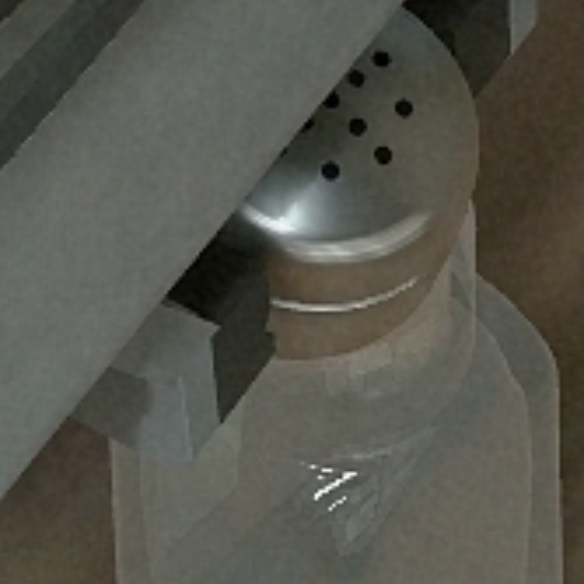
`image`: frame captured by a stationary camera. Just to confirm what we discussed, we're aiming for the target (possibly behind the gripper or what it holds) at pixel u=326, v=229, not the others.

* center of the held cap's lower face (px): (284,204)
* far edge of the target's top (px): (321,107)
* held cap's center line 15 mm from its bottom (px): (314,136)
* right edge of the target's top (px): (476,223)
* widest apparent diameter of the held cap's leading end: 338 px
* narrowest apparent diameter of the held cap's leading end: 297 px
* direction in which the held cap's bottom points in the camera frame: [-0.20, 0.40, 0.89]
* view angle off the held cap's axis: 28°
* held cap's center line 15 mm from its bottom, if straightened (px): (280,114)
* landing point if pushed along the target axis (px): (289,306)
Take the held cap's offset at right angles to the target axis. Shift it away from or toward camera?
Away
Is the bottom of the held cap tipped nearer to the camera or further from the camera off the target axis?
further
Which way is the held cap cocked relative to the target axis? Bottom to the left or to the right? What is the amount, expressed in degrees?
left, 12°
